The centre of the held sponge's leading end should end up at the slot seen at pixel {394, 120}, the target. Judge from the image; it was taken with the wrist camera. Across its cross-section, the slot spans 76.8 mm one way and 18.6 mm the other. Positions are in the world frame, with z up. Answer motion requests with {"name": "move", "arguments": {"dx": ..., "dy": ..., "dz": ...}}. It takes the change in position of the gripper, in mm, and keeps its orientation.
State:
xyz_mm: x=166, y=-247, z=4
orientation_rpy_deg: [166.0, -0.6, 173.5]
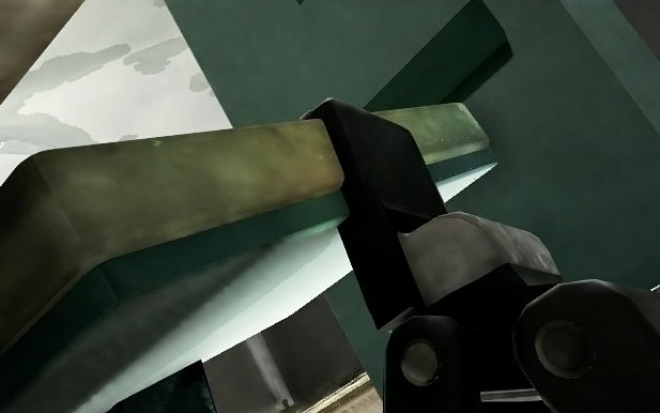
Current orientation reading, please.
[166.0, -0.6, 173.5]
